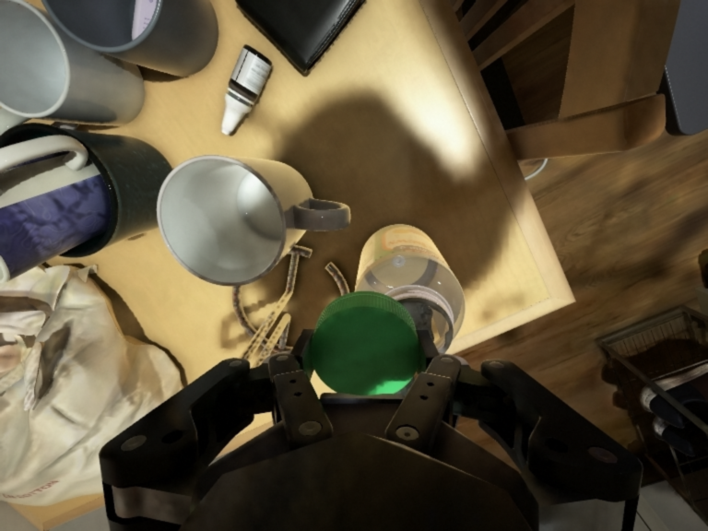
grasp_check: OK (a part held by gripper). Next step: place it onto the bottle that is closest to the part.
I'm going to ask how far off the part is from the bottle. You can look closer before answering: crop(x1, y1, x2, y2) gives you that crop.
crop(250, 200, 520, 470)
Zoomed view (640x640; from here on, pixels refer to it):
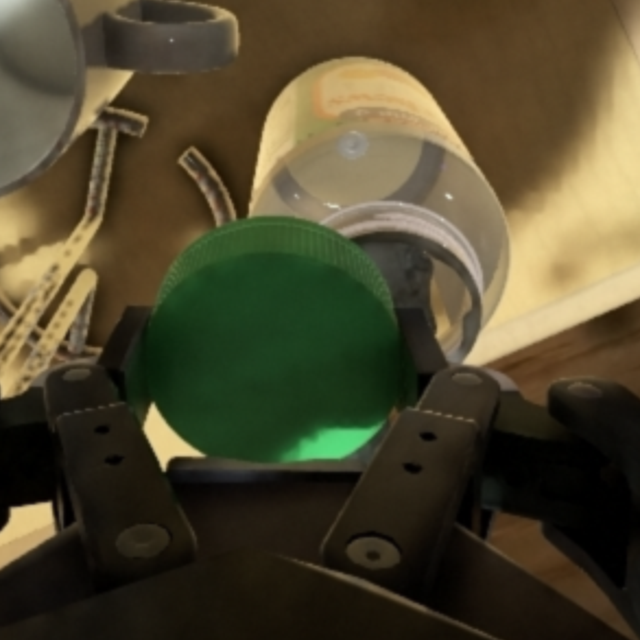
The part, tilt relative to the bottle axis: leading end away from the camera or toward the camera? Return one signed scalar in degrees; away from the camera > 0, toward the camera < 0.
-1
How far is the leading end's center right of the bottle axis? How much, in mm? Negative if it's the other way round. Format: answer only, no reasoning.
-28
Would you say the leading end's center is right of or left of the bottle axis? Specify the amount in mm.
Left, 28 mm
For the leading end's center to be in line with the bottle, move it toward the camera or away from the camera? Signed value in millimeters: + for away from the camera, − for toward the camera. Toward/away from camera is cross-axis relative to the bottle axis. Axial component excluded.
6
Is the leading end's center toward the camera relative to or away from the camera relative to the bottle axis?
Toward
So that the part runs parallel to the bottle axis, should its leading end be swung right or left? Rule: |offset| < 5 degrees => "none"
none
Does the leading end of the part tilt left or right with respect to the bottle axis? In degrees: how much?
Left, 1 degree
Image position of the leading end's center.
[273, 324]
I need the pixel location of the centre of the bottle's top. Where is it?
[386, 316]
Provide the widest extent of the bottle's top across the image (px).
190 px
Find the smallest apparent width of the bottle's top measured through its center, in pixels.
164 px
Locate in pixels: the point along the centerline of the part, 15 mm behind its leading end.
[272, 359]
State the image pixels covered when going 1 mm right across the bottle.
3.9
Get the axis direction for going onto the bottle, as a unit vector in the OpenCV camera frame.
[0.07, -0.32, 0.95]
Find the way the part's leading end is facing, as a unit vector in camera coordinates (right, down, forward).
[0.06, -0.33, 0.94]
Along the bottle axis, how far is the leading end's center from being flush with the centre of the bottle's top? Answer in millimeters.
11 mm
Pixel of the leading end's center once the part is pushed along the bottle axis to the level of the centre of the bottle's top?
[275, 302]
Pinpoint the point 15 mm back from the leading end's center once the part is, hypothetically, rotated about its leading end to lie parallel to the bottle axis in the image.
[271, 359]
